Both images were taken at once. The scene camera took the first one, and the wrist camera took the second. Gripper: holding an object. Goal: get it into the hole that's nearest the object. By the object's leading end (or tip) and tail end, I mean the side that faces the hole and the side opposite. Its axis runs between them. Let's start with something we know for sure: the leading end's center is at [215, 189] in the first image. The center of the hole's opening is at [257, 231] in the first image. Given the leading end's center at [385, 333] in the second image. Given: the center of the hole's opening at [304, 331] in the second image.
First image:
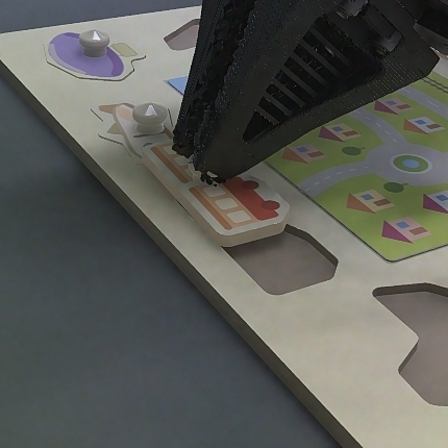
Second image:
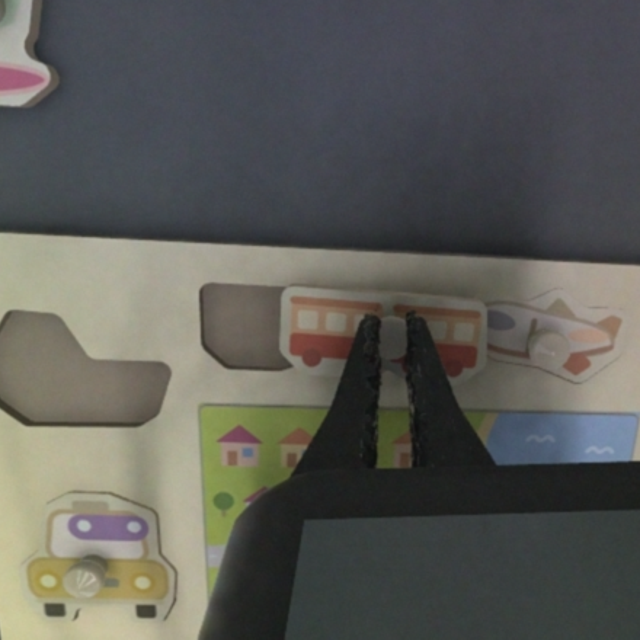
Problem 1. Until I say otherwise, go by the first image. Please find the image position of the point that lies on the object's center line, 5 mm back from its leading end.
[215, 176]
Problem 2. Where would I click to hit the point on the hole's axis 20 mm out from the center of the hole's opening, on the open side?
[260, 173]
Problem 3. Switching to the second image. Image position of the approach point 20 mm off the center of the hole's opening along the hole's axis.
[293, 355]
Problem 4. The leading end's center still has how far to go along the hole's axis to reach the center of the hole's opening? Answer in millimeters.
2 mm
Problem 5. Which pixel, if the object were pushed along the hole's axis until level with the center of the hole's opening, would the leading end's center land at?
[385, 332]
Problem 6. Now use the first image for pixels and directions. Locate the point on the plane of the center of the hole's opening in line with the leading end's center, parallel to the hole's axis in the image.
[214, 194]
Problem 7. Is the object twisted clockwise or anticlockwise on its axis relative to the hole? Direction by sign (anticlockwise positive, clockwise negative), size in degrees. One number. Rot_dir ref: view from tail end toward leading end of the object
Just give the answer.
-1
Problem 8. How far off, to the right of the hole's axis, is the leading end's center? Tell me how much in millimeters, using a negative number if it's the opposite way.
-14
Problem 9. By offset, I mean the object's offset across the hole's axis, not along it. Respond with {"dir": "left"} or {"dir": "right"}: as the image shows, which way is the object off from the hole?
{"dir": "left"}
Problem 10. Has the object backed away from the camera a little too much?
Yes
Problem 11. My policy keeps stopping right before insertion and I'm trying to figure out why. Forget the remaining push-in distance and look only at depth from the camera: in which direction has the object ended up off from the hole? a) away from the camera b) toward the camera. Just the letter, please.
a
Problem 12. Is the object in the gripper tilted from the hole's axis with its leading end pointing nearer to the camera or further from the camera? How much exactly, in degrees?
further, 1°
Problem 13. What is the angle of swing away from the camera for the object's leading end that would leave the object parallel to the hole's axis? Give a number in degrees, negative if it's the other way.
-1
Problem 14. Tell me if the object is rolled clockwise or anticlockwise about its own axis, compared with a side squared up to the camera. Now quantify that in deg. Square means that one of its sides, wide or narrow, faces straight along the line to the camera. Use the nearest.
anticlockwise, 27°
